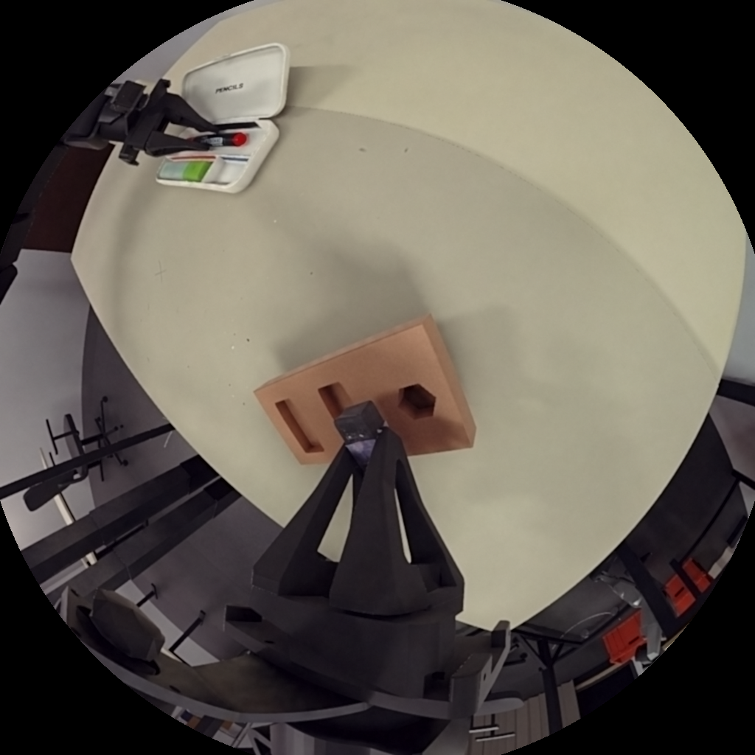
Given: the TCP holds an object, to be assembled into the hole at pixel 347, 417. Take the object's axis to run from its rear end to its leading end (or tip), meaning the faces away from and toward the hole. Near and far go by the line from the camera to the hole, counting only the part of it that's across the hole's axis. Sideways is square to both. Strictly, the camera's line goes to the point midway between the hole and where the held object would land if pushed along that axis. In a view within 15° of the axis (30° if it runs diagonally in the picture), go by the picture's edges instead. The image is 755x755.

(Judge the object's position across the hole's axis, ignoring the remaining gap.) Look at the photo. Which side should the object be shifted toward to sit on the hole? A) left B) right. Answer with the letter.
A

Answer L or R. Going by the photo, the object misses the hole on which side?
R

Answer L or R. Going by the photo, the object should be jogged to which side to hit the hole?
L

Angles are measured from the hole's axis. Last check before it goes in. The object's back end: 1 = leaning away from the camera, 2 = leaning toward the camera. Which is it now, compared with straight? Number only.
2

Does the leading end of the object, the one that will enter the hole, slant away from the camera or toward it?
away

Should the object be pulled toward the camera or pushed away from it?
pushed

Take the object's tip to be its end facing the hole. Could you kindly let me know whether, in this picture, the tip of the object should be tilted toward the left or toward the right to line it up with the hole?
The tip should be tilted toward the right.

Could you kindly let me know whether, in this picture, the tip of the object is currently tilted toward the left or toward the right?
The tip is tilted toward the left.

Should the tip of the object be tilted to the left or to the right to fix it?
The tip should be tilted to the right.
